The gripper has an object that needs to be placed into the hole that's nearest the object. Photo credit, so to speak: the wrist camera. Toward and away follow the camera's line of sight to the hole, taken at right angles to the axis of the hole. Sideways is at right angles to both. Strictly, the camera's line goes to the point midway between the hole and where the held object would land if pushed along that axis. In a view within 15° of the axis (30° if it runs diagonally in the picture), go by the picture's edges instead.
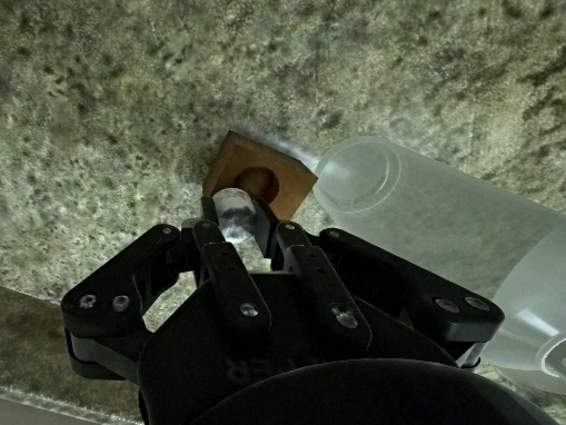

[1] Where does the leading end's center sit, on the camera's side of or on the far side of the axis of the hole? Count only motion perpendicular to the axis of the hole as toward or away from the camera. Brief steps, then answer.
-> Leading end at [230, 206], hole at [254, 188]
Gap along the axis ≈ 3.6 mm
Pushed straight in, it lands at [229, 204]
Its miss has a component of 6.9 px away from the camera
Scale that way ≈ 1.33 px/mm
Offset = 6.9 / 1.33 = 5.2 mm
=> Far side

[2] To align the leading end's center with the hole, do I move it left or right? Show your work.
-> Leading end at [230, 206], hole at [254, 188]
Gap along the axis ≈ 3.6 mm
Pushed straight in, it lands at [229, 204]
Its miss has a component of 28.7 px left
Scale that way ≈ 1.53 px/mm
Offset = 28.7 / 1.53 = 18.8 mm
=> Right

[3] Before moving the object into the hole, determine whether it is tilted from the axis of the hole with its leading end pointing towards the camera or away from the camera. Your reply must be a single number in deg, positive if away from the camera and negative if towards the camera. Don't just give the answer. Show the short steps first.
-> Leading end at [230, 206]
20 mm back along its center line: [235, 225]
If it were straight, that would be at [234, 223]
The difference has a component of 2.4 px away from the camera
At about 1.43 px/mm, that's 2.4 / 1.43 = 1.7 mm
Its tail end leans asin(1.7 / 20) = 5° that way, so its leading end points towards the camera
=> -5

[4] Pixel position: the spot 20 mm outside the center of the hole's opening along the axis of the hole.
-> [261, 203]
